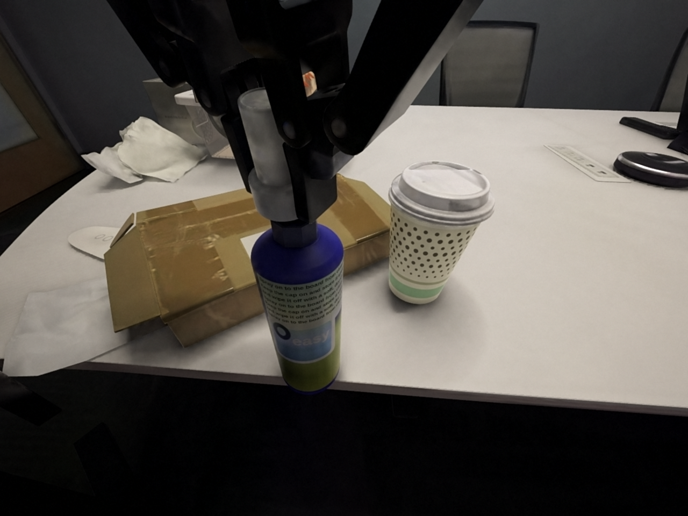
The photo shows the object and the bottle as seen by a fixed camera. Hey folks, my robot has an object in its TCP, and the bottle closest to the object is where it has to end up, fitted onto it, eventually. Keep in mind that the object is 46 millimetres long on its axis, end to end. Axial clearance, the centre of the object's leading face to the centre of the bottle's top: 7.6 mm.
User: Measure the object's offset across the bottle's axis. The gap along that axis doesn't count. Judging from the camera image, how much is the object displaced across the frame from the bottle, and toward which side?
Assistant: 2.9 mm toward the left
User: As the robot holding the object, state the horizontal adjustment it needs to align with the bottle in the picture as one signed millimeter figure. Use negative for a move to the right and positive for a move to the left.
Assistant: -2.9 mm
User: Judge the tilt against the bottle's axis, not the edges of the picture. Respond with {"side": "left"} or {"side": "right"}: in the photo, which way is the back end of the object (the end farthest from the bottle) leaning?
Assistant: {"side": "left"}
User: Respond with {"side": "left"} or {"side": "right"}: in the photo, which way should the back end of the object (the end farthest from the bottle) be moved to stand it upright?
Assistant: {"side": "right"}
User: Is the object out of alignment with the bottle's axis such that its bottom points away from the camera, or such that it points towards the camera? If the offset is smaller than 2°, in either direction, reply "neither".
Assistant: Away
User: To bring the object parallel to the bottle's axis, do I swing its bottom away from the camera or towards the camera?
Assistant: Towards
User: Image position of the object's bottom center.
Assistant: (286, 200)
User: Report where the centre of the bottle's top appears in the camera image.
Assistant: (294, 215)
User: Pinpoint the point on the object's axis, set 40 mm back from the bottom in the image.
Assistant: (268, 114)
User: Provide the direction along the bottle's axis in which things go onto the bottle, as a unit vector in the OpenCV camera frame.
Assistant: [-0.02, 0.76, 0.65]
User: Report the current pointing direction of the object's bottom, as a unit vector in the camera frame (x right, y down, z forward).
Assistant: [-0.01, 0.61, 0.79]
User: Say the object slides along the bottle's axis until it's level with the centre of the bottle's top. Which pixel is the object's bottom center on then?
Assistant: (288, 214)
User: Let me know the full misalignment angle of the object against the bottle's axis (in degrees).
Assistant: 11.5°
